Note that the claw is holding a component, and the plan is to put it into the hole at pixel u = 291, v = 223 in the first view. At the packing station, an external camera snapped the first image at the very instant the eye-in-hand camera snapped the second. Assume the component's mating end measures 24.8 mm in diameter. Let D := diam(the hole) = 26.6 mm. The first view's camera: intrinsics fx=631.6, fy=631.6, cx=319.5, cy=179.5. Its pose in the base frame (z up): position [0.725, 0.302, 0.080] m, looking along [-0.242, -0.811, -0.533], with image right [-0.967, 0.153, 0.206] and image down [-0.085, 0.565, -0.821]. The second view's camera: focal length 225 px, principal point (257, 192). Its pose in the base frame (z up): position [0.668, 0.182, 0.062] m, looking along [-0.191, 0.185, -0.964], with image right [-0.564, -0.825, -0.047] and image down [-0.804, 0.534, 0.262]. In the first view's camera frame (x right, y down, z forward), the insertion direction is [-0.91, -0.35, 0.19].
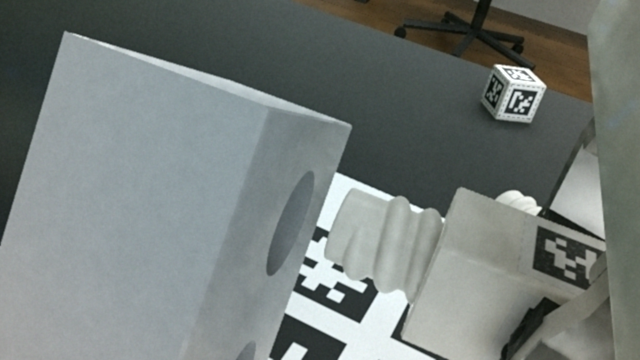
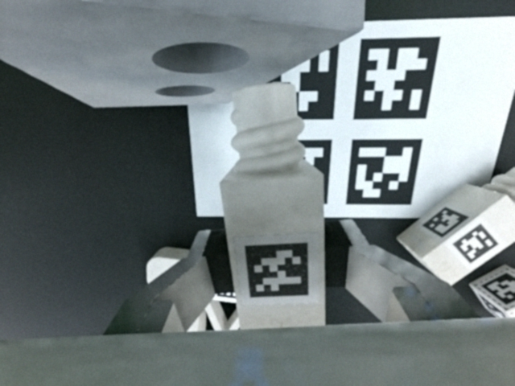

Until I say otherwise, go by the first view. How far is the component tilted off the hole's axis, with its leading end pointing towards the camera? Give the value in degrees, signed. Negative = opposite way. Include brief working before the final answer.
Leading end at (338, 222)
50 mm back along its center line: (524, 298)
If it were straight, that would be at (526, 297)
The difference has a component of 0.7 px away from the camera
At about 0.7 px/mm, that's 0.7 / 0.7 = 1.0 mm
Its tail end leans asin(1.0 / 50) = 1° that way, so its leading end points towards the camera
Final answer: 1
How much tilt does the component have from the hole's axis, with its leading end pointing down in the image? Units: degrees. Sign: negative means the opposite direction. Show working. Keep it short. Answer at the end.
Leading end at (338, 222)
50 mm back along its center line: (524, 298)
If it were straight, that would be at (526, 297)
The difference has a component of 1.7 px down in the image
At about 4.08 px/mm, that's 1.7 / 4.08 = 0.4 mm
Its tail end leans asin(0.4 / 50) = 0° that way
Final answer: 0
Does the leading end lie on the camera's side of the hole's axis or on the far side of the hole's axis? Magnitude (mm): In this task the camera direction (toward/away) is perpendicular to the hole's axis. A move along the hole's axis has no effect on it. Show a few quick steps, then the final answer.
The first view: leading end at (338, 222), hole at (291, 223)
The second view: leading end at (263, 89), hole at (202, 61)
Let g be the gap along the axis, d the offset away from the first view's camera, and s the offset downward in the first view
s ≈ -4.5 mm
In the first view it looks 11.1 mm out along the axis: 0.98 g + 0.21 d = 11.1
In the second view it looks 17.7 mm across the axis (right is positive): 0.92 d - 0.39 s = 17.7
Solving: g = 7.6 mm, d = 17.3 mm
Final answer: Far side, 17.3 mm
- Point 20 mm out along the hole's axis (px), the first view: (370, 255)
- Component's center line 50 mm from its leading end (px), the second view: (274, 233)
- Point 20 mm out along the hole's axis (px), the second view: (212, 133)
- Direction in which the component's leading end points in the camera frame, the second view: [-0.09, -0.96, -0.27]
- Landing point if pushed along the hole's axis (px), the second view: (261, 62)
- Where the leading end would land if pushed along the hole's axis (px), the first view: (311, 211)
